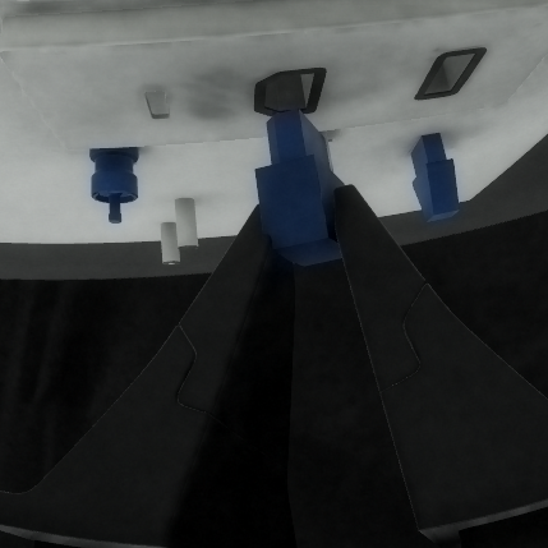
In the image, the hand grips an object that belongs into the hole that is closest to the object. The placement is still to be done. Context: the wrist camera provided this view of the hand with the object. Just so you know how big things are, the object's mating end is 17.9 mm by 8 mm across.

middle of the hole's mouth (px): [288, 95]
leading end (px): [294, 128]
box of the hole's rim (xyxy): [265, 73, 313, 112]
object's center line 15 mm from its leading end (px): [305, 195]
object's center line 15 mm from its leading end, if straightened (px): [305, 196]
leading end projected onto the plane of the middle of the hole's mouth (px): [290, 98]
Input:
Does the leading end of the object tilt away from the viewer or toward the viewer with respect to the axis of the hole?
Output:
away
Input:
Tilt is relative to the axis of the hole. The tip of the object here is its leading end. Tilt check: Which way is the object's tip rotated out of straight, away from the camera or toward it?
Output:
The tip is rotated 3° away from the camera.
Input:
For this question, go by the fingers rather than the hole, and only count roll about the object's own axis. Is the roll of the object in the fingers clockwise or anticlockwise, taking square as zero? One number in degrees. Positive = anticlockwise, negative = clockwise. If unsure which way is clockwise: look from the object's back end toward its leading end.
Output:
+7
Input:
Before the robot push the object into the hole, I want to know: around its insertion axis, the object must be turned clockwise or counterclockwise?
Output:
Clockwise
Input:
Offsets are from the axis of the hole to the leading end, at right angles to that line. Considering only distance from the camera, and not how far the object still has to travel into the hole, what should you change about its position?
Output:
Move it closer to the camera
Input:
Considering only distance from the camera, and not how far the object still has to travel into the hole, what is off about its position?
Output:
It is too far from the camera
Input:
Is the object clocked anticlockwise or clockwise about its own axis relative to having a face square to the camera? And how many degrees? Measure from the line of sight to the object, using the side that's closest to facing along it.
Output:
16 degrees anticlockwise
